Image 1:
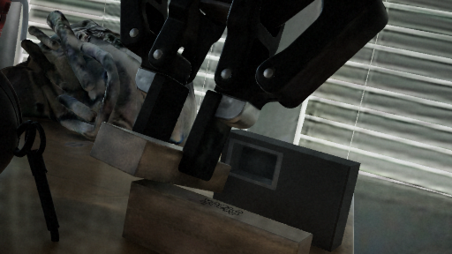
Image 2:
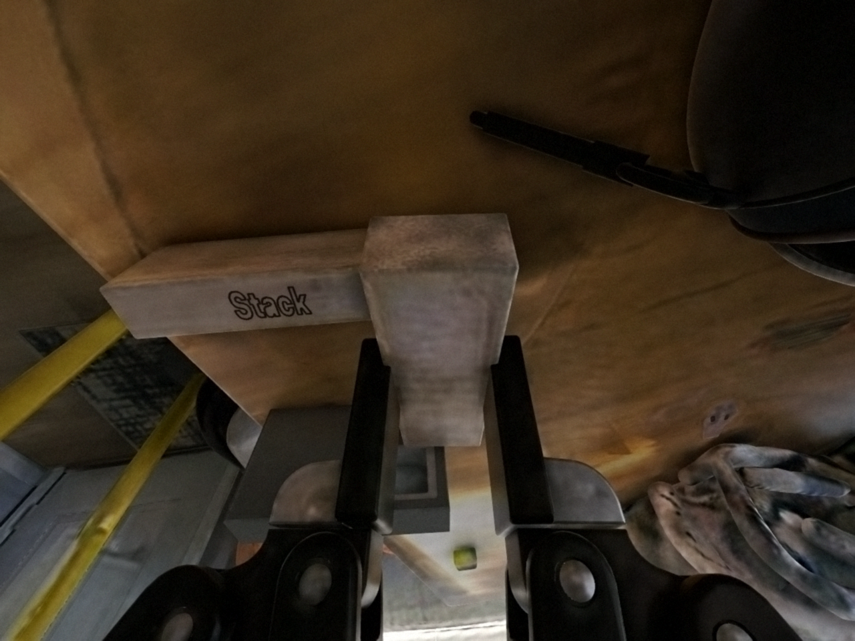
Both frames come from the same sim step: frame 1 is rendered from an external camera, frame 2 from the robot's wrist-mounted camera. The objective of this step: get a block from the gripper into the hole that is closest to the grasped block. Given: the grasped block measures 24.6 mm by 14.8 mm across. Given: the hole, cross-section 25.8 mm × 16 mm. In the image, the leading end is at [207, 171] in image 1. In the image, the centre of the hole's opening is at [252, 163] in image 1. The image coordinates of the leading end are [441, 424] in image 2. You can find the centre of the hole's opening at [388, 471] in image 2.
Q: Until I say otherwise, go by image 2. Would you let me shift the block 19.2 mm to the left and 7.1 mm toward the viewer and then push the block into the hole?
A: Not yet. Swing the block's tail end 13.7 degrees away from the viewer, pivoting on its leading end. Roll it 3.7 degrees anticlockwise, as seen from its tail end. Then make that move, and push it straight in.
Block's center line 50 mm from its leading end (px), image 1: [153, 157]
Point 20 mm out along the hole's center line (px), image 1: [233, 167]
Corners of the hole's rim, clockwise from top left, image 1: [234, 142], [277, 155], [271, 185], [228, 171]
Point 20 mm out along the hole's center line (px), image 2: [381, 434]
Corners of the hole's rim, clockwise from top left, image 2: [353, 451], [426, 447], [428, 492], [346, 497]
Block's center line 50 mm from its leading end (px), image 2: [439, 332]
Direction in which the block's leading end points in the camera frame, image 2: [0.04, 0.65, 0.76]
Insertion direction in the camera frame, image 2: [0.04, 0.81, 0.59]
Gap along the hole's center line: 11.7 mm
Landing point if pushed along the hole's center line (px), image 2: [442, 445]
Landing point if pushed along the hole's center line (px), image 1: [219, 169]
